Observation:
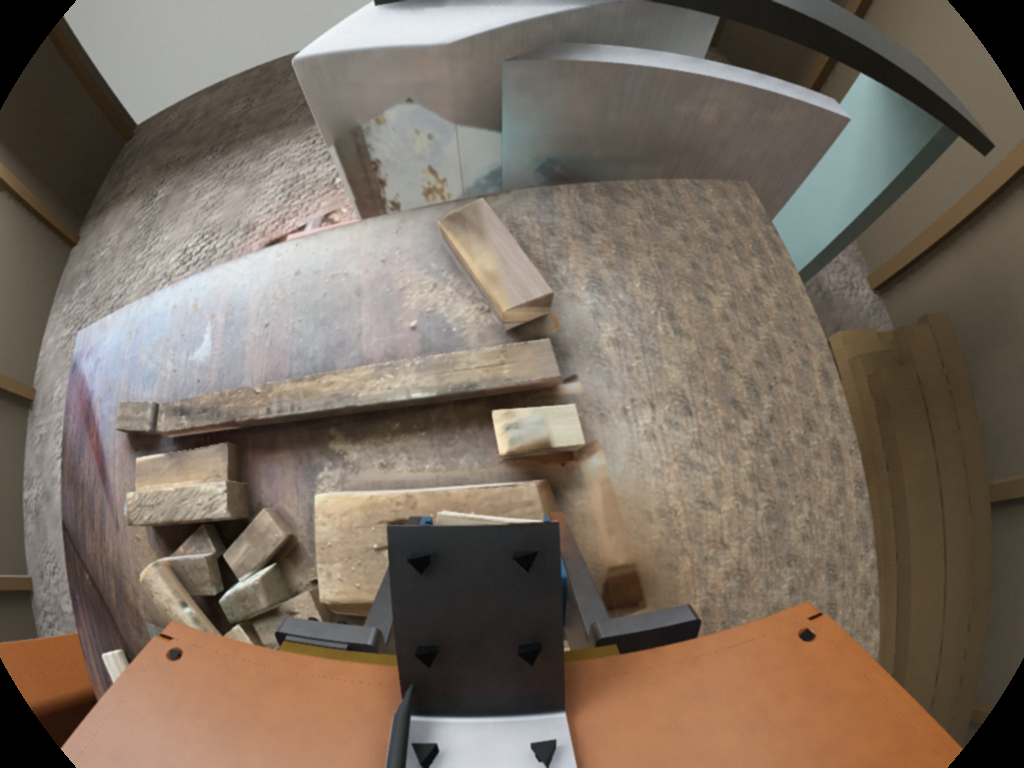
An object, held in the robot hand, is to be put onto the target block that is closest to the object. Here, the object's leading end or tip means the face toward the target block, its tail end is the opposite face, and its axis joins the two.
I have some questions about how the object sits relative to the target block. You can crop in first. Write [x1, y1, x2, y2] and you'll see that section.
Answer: [230, 158, 840, 768]
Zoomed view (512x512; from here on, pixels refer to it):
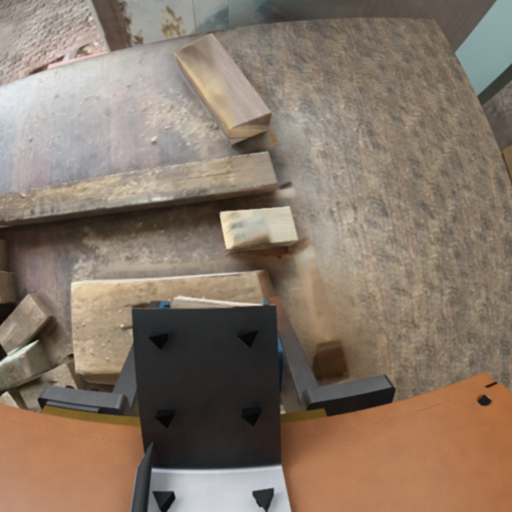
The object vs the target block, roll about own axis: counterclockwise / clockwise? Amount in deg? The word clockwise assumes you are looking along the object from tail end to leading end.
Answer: 11 degrees clockwise
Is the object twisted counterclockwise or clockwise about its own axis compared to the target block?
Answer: clockwise
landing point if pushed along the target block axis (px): x=219, y=321
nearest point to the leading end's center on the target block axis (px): x=162, y=332
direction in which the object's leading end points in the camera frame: [-0.03, 0.28, 0.96]
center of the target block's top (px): x=168, y=328
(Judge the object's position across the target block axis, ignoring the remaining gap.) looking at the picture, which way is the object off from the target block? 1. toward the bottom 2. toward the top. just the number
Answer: 2
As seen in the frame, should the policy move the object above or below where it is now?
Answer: Below
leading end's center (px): x=218, y=324
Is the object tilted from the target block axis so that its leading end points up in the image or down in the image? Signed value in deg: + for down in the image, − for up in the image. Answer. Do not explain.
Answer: -1
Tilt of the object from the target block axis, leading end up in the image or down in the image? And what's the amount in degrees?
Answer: 1 degree up
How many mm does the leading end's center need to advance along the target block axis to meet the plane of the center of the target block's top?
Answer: Can't tell exactly from nearly end-on: probably 14 to 34 mm. A look from the side would settle it.
